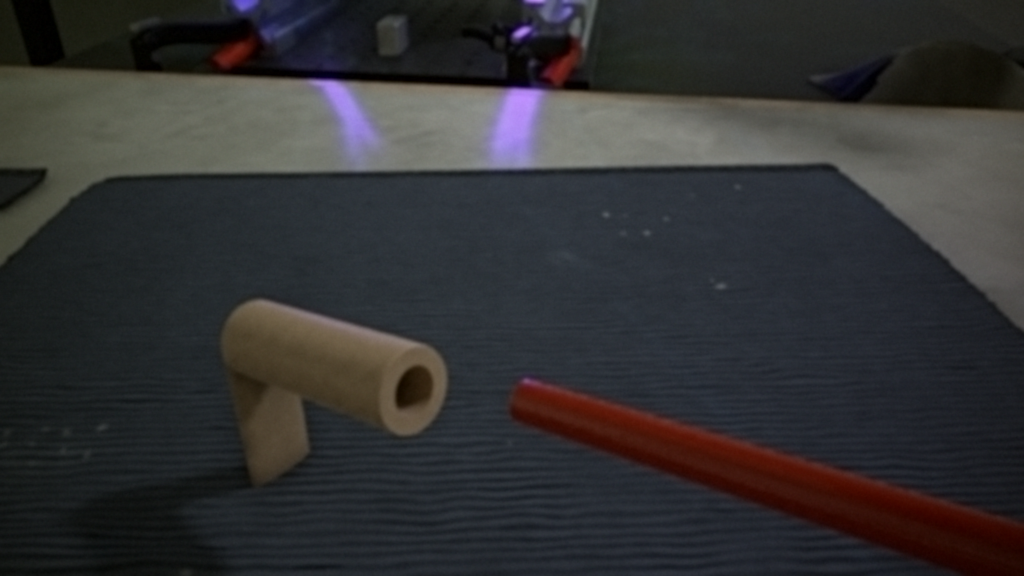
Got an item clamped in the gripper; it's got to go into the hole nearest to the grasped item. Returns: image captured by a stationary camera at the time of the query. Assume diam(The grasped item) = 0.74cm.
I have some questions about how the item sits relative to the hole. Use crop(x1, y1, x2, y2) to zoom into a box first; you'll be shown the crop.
crop(320, 206, 690, 576)
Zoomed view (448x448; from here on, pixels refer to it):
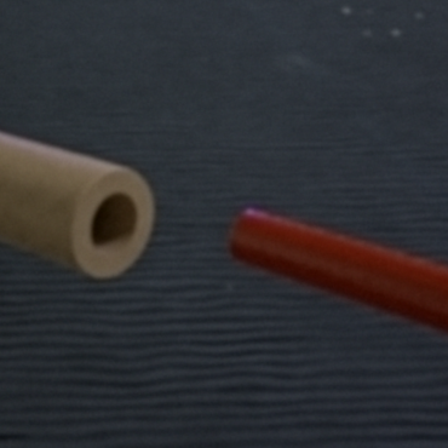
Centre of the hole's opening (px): [114, 223]
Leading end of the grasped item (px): [246, 236]
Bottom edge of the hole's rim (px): [104, 254]
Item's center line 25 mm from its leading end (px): [408, 287]
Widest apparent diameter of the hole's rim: 65 px
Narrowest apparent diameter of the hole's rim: 44 px
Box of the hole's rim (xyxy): [90, 192, 137, 254]
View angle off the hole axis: 46°
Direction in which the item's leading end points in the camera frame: [-0.77, -0.16, 0.62]
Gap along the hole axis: 21 mm
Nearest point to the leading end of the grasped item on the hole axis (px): [222, 259]
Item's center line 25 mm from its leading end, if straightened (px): [407, 286]
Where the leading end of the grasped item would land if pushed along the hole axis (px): [138, 203]

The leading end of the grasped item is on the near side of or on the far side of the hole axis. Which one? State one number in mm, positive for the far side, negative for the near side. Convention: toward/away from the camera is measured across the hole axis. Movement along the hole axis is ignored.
4

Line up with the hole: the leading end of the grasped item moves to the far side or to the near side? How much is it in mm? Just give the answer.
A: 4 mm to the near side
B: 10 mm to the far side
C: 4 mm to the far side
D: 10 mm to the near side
A

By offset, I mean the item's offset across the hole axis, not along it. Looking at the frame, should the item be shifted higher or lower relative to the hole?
Lower
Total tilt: 1°
